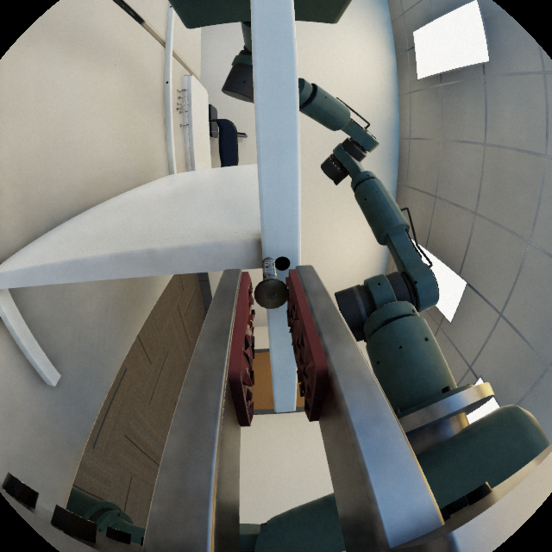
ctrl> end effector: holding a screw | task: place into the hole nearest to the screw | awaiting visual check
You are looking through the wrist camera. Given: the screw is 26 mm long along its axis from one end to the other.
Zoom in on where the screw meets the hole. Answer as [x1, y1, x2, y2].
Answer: [220, 230, 320, 330]
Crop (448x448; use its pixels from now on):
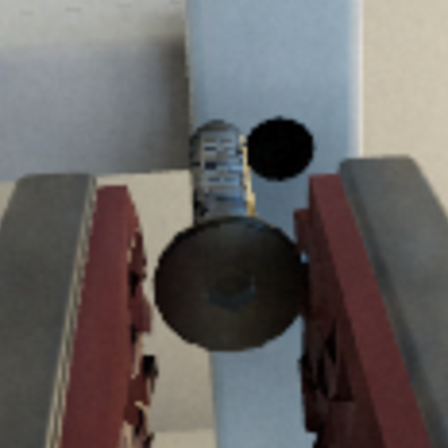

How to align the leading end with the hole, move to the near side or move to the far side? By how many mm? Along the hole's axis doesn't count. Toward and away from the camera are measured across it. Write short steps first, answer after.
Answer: Leading end at [216, 143], hole at [279, 149]
Gap along the axis ≈ 1.6 mm
Pushed straight in, it lands at [216, 135]
Its miss has a component of 21.5 px to the near side
Scale that way ≈ 9.98 px/mm
Offset = 21.5 / 9.98 = 2.2 mm
So: Far side, 2.2 mm

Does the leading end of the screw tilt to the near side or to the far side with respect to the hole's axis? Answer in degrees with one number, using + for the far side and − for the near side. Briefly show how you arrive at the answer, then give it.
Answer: If it were straight, the screw would be seen about 27° from end-on
It's seen about 22° from end-on
Its back end leans 27 - 22 = 5° to the near side, so its leading end points to the far side
So: +5
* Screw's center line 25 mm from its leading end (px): [230, 283]
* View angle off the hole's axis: 28°
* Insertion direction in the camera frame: [-0.06, -0.50, 0.86]
